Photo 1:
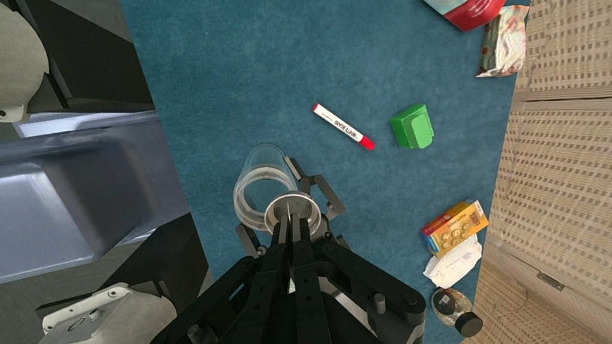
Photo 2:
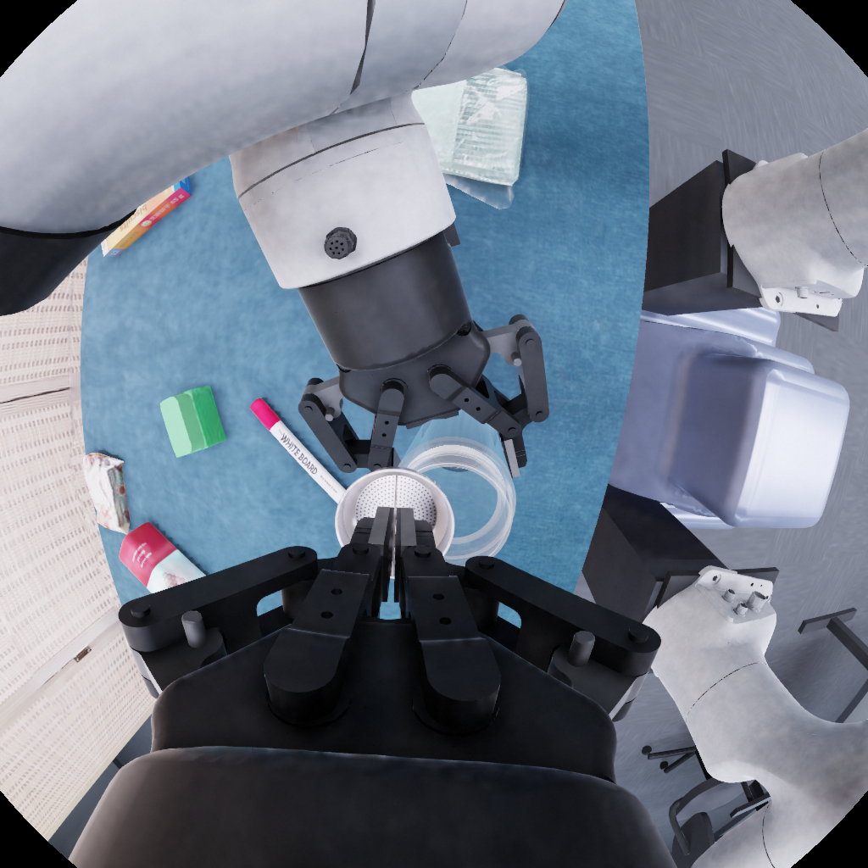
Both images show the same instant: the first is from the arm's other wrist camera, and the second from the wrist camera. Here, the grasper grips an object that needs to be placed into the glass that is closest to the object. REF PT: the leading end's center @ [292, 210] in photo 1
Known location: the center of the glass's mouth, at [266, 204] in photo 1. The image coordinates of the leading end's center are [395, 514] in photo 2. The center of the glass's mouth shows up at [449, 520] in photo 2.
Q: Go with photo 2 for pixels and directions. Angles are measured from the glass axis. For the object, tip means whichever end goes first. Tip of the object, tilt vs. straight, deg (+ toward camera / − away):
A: -6°
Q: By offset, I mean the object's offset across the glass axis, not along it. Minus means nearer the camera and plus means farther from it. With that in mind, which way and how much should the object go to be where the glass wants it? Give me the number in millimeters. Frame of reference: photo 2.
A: +1.9 mm
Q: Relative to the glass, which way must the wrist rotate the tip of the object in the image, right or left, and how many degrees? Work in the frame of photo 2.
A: Right, 7 degrees
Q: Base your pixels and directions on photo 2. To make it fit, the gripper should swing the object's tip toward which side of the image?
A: Right
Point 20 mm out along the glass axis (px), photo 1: [266, 214]
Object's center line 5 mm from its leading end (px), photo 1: [292, 213]
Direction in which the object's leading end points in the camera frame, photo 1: [-0.07, -0.38, 0.92]
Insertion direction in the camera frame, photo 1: [-0.19, -0.28, 0.94]
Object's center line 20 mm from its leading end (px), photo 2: [393, 532]
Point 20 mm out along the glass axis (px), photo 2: [446, 540]
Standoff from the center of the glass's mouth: 12.9 mm
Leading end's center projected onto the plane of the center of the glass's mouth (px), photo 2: [400, 503]
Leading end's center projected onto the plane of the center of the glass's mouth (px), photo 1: [291, 204]
